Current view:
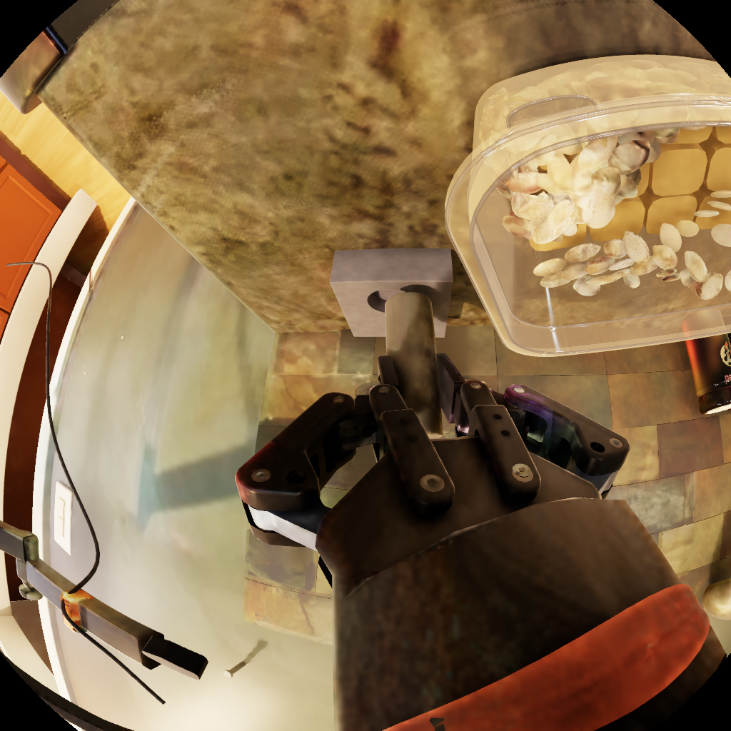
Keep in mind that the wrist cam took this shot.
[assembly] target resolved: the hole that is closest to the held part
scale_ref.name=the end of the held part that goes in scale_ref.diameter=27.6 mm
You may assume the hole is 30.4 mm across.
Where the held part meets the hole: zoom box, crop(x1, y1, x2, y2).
crop(320, 200, 530, 410)
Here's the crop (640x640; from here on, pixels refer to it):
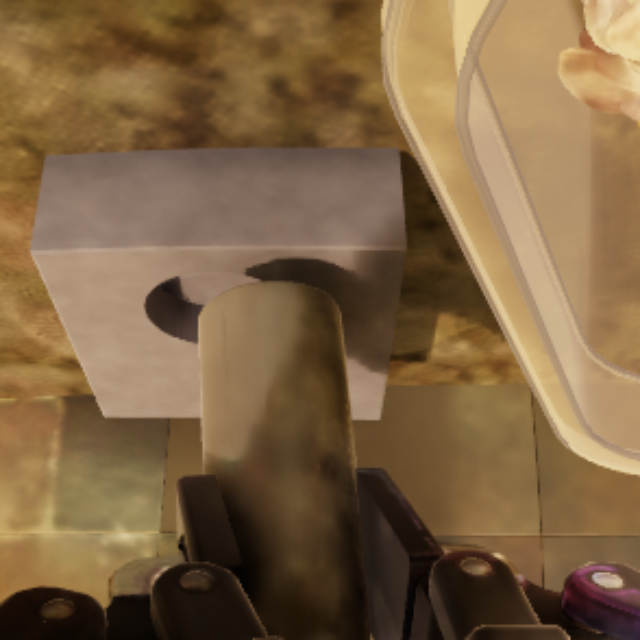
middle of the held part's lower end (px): (269, 317)
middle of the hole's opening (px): (217, 311)
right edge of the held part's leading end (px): (340, 315)
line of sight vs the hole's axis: 59°
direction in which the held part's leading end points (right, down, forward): [-0.01, -0.94, 0.34]
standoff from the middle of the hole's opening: 7.5 mm
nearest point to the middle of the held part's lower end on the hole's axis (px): (216, 342)
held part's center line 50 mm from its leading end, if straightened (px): (261, 567)
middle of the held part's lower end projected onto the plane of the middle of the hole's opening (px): (269, 284)
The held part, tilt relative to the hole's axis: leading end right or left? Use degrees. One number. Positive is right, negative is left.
-5
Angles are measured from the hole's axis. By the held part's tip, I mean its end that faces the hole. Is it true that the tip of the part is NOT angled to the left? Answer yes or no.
no
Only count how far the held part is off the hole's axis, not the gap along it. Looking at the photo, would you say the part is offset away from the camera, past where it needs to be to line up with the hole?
No
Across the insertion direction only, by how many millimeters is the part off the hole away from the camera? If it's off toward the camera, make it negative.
-11.2 mm
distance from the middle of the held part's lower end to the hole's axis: 15.2 mm
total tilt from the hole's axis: 5°
